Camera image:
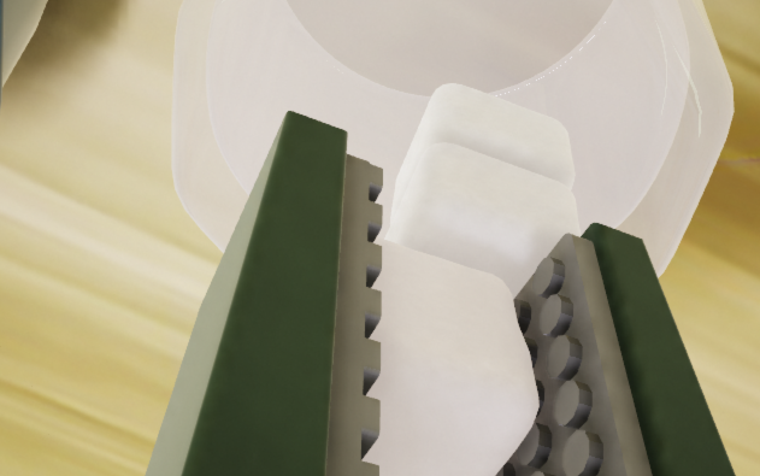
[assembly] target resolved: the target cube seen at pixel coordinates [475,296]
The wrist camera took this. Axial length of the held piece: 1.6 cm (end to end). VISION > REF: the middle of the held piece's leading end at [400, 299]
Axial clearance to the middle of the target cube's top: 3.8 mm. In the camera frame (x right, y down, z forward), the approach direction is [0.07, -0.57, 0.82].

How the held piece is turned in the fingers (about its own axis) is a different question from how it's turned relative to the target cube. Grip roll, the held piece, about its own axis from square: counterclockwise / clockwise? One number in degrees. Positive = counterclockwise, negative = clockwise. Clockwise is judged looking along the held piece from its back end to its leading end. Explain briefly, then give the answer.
Across its leading end, its midline runs from [315, 272] to [481, 324]
Square in the fingers, that would run from [315, 272] to [481, 324]
So it's rolled about 0°
=> 0
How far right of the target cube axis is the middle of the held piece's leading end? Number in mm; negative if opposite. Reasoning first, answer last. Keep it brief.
Leading end at [400, 299], target cube at [475, 296]
Gap along the axis ≈ 3.8 mm
Pushed straight on, it lands at [403, 271]
Its miss has a component of 73.2 px left
Scale that way ≈ 11.14 px/mm
Offset = 73.2 / 11.14 = 6.6 mm
=> -6.6
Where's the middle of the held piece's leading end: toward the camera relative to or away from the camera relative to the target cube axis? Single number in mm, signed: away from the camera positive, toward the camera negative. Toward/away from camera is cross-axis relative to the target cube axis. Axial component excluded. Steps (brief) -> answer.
Leading end at [400, 299], target cube at [475, 296]
Gap along the axis ≈ 3.8 mm
Pushed straight on, it lands at [403, 271]
Its miss has a component of 22.6 px toward the camera
Scale that way ≈ 8.72 px/mm
Offset = 22.6 / 8.72 = 2.6 mm
=> -2.6
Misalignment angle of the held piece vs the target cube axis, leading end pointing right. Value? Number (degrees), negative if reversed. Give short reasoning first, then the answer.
Leading end at [400, 299]
10 mm back along its center line: [409, 380]
If it were straight, that would be at [393, 382]
The difference has a component of 16.3 px right
At about 13.09 px/mm, that's 16.3 / 13.09 = 1.2 mm
Its back end leans asin(1.2 / 10) = 7° that way, so its leading end points left
=> -7
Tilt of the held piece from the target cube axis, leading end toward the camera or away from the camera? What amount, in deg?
Away, 1°
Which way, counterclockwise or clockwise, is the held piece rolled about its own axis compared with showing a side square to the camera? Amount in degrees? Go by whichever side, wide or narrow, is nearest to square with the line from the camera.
Clockwise, 29°
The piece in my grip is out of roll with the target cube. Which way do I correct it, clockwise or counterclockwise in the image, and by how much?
Counterclockwise, by 3°.
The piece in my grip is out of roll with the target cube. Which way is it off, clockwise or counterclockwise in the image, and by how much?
Clockwise, by 3°.
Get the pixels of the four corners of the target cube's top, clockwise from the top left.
[430, 205], [589, 262], [515, 376], [370, 329]
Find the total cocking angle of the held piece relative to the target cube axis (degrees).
7°
